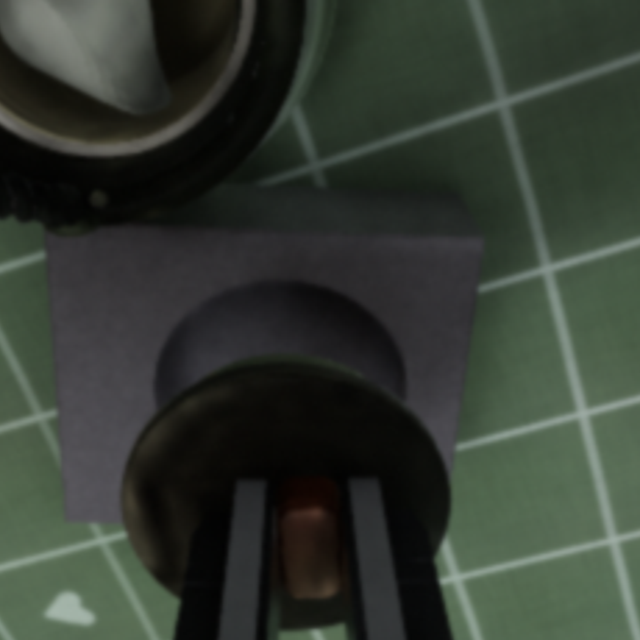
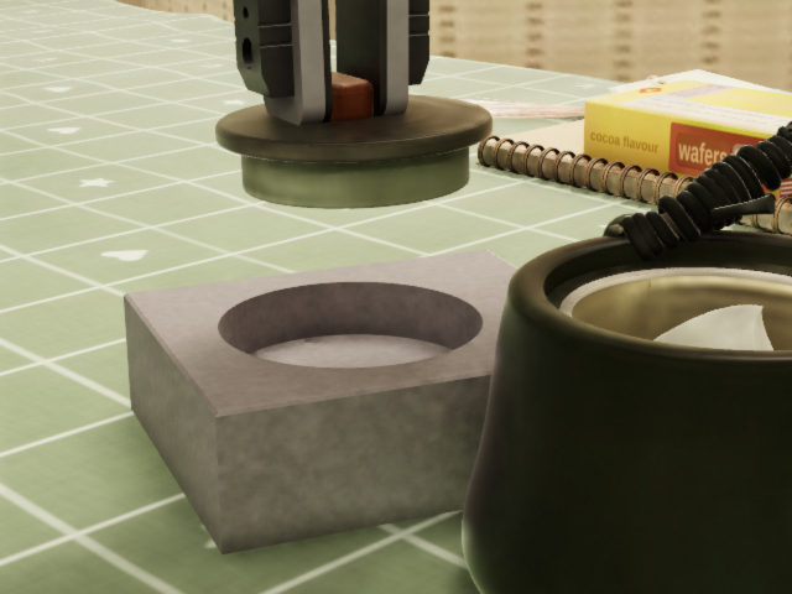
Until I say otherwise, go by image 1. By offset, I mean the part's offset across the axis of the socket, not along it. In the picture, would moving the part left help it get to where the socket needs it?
Yes

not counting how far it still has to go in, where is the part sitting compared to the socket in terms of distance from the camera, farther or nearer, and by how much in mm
nearer, 7.8 mm

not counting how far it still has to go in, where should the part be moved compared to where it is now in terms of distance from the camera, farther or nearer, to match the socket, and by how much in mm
farther, 7.8 mm
